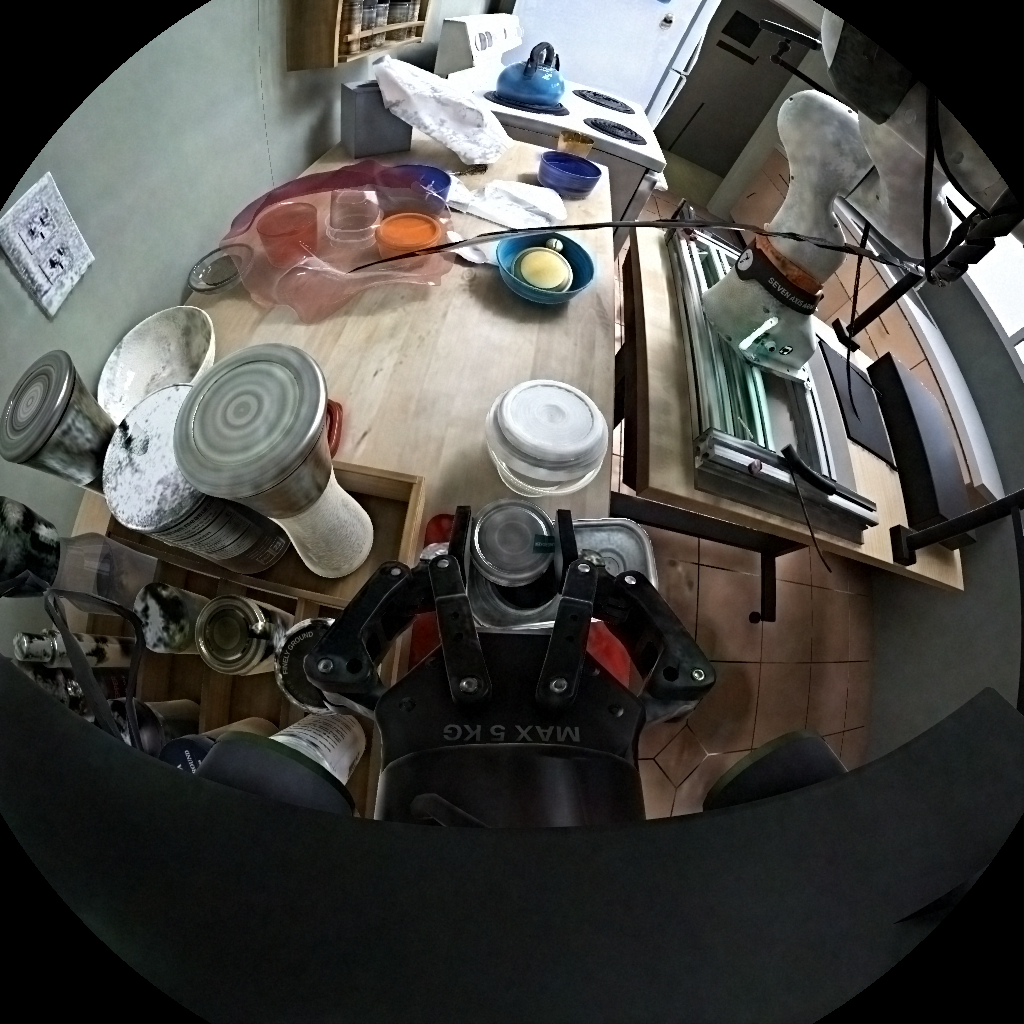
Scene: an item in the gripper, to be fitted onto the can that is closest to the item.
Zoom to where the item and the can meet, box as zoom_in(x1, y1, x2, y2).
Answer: zoom_in(400, 440, 620, 660)
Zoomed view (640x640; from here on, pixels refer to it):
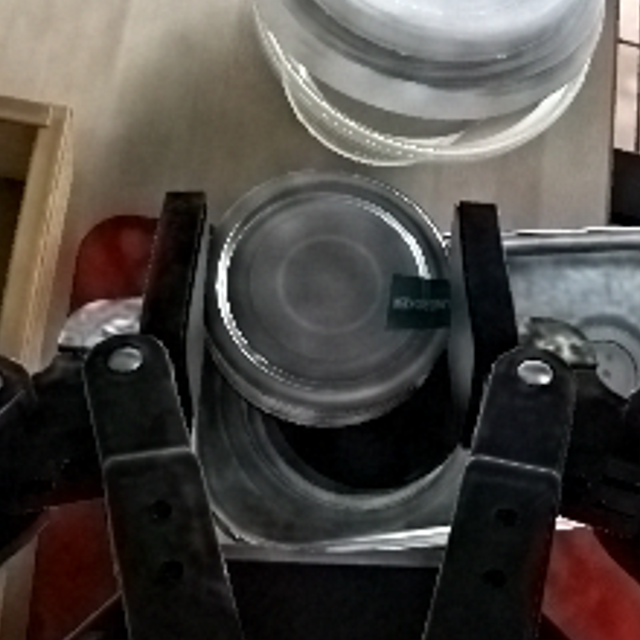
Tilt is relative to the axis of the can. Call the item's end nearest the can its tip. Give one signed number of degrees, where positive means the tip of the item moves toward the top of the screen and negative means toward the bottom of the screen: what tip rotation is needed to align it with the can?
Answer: 7
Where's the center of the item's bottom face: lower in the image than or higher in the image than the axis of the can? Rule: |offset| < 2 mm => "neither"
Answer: Higher
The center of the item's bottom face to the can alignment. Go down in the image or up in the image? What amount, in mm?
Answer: Down, 12 mm
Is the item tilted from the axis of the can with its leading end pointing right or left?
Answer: Right
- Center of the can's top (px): x=373, y=383
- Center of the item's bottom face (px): x=323, y=311
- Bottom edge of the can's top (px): x=374, y=491
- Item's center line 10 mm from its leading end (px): x=328, y=289
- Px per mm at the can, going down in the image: 5.5
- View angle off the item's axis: 21°
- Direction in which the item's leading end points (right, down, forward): [-0.09, 0.43, 0.90]
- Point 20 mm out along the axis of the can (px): x=404, y=362
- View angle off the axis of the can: 18°
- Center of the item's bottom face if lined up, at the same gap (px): x=381, y=378
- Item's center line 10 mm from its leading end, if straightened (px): x=336, y=297
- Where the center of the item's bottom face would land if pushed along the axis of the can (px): x=317, y=318
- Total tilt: 10°
